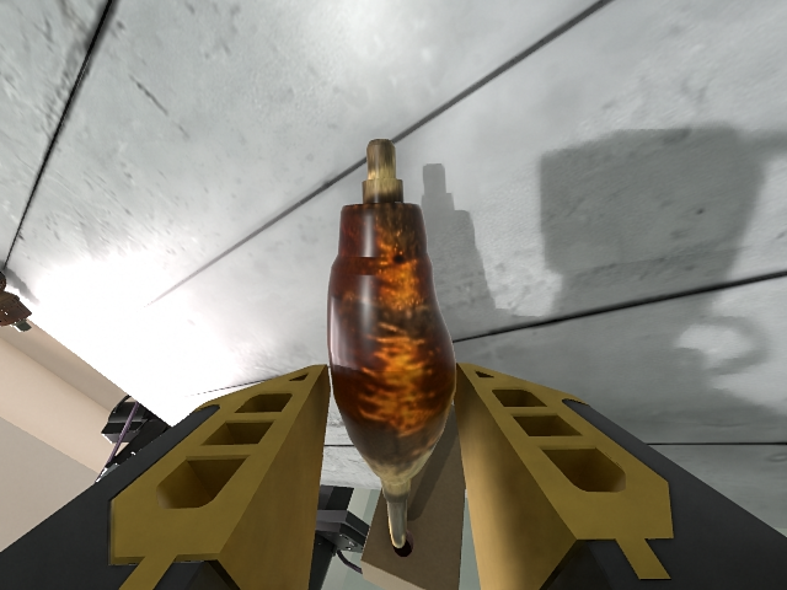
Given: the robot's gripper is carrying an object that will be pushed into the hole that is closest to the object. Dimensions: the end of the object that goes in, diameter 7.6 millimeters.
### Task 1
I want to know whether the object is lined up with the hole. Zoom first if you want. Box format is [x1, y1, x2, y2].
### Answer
[350, 460, 480, 590]
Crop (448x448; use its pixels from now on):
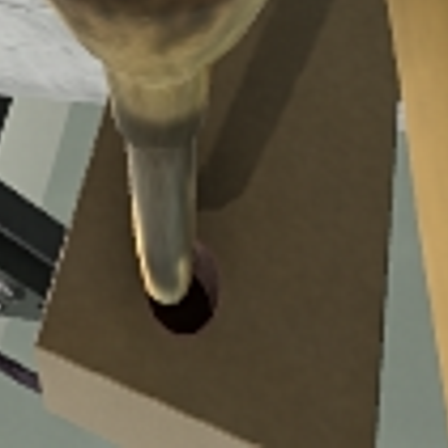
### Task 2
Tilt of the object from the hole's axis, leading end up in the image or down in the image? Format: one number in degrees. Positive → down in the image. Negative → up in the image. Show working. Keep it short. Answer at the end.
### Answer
Leading end at (168, 280)
30 mm back along its center line: (156, 98)
If it were straight, that would be at (178, 199)
The difference has a component of 105.5 px up in the image
At about 11.19 px/mm, that's 105.5 / 11.19 = 9.4 mm
Its rear end leans asin(9.4 / 30) = 18° that way, so its leading end points down in the image
Answer: +18
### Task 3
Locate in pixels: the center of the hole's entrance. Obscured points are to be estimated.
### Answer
(182, 284)
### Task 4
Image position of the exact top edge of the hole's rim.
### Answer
(181, 236)
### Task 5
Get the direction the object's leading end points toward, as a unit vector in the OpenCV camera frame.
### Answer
[0.05, 0.96, 0.28]
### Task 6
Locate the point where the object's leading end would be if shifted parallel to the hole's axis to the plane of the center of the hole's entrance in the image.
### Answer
(167, 287)
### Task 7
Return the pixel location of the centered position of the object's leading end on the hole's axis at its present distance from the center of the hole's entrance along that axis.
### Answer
(184, 276)
